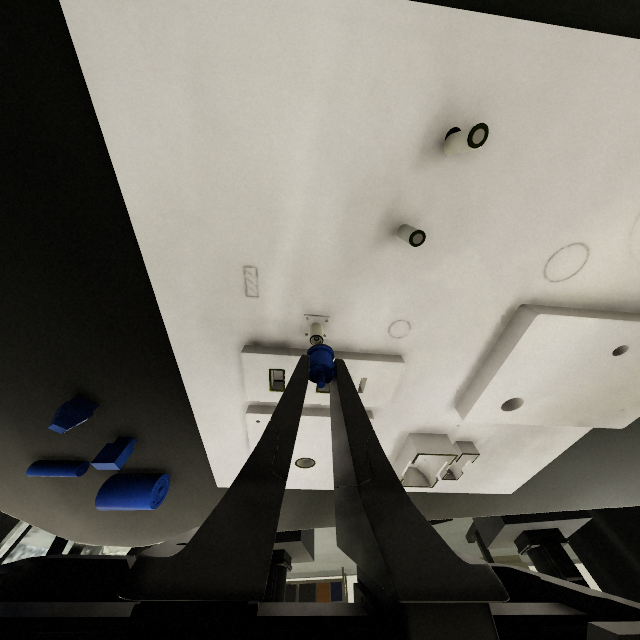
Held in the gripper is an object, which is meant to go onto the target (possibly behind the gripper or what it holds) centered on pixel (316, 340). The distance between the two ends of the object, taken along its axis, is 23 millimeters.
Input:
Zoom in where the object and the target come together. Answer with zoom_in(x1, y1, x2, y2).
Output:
zoom_in(260, 290, 370, 400)
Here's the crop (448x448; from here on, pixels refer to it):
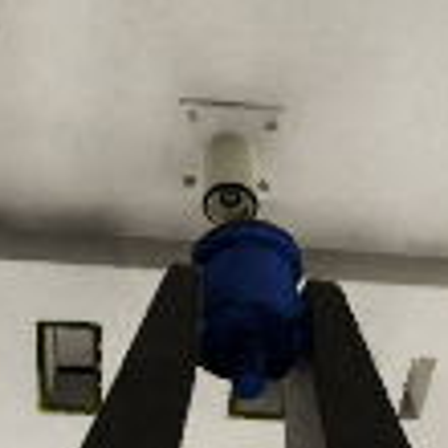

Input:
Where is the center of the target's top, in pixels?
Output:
(230, 207)

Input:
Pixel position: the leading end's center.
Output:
(245, 259)

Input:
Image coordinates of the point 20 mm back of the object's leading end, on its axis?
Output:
(249, 373)

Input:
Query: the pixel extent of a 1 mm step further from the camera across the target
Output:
5.4

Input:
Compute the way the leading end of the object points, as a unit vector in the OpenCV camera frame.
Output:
[-0.02, -0.51, 0.86]

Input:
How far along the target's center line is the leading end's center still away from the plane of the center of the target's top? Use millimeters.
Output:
16 mm

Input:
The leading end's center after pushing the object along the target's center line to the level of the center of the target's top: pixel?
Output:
(243, 189)

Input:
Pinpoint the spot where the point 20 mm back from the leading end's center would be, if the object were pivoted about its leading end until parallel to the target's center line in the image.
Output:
(248, 373)

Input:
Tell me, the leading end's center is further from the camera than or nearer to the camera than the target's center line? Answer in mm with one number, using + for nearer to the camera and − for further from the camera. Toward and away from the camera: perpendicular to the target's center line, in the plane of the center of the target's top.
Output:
3

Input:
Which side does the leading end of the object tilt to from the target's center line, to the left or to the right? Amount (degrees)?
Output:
0°

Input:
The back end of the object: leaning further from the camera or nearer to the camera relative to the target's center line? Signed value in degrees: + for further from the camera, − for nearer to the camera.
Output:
0
